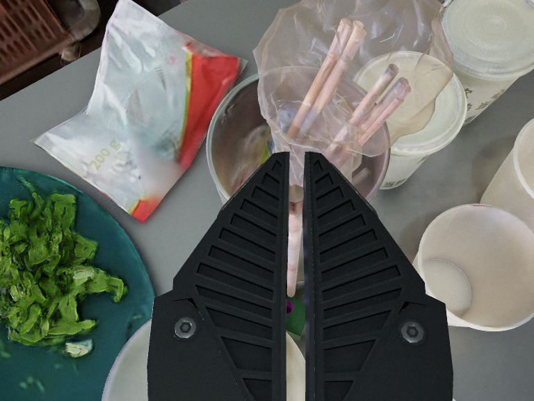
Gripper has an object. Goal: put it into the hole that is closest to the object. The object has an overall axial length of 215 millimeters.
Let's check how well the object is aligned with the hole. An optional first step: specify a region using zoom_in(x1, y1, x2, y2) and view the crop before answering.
zoom_in(240, 240, 340, 340)
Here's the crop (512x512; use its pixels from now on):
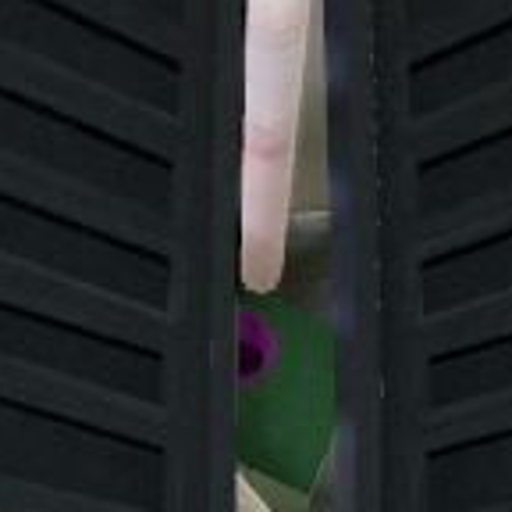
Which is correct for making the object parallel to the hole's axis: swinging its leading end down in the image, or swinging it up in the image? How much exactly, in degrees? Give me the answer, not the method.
down, 2°
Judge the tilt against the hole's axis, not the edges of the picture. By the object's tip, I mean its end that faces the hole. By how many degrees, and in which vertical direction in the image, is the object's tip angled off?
2° up
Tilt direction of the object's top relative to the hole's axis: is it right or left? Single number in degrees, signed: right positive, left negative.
0
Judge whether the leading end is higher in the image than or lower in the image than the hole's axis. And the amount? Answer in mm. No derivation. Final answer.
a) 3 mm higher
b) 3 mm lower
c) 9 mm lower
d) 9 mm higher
d
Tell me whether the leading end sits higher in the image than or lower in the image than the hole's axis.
higher
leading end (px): [260, 273]
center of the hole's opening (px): [236, 345]
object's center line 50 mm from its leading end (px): [263, 217]
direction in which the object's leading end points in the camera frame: [0.04, 0.31, 0.95]
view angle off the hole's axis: 8°
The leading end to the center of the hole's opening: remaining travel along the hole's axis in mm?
Can't tell exactly when looking along the axis: roughly 0 to 15 mm. A side view would help.
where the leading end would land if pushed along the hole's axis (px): [260, 281]
